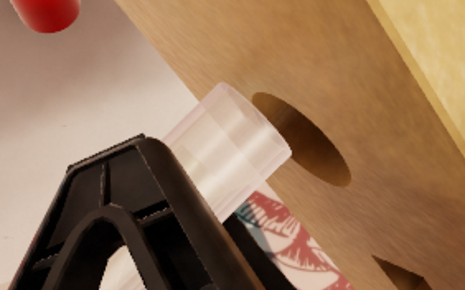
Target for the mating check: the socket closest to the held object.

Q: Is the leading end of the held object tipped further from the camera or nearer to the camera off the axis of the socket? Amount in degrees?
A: Nearer, 9°
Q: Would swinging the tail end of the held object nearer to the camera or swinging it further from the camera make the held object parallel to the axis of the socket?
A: Nearer
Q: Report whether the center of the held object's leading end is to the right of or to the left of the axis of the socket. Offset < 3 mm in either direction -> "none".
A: Left
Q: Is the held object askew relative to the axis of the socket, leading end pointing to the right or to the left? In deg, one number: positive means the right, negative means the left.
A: 1
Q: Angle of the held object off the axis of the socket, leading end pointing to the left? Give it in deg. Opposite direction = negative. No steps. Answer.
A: -1
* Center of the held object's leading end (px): [256, 118]
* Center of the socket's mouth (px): [299, 141]
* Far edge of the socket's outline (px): [285, 152]
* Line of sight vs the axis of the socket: 72°
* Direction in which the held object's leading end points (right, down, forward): [0.70, -0.70, 0.10]
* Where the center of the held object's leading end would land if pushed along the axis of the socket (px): [263, 110]
